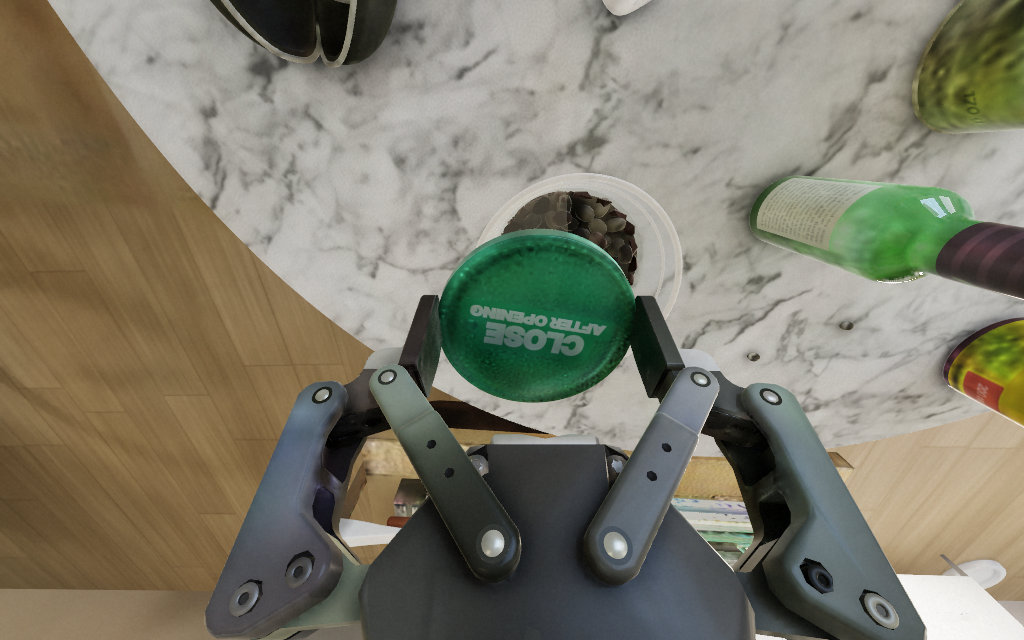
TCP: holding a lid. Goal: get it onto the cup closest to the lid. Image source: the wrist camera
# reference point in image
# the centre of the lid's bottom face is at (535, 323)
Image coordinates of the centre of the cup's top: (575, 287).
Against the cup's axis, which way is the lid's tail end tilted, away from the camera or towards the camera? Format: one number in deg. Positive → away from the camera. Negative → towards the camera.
5.6
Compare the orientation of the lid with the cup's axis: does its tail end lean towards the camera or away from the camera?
away
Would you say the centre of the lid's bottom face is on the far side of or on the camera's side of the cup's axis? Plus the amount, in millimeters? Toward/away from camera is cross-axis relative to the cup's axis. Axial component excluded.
8 mm to the far side
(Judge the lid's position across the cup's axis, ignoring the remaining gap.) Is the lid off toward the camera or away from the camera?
away from the camera
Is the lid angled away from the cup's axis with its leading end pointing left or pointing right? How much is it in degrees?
1.0 degrees right
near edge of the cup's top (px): (553, 177)
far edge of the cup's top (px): (591, 371)
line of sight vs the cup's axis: 23.0 degrees
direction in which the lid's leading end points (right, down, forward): [0.01, -0.53, 0.85]
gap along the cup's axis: 11 mm
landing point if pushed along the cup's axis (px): (534, 313)
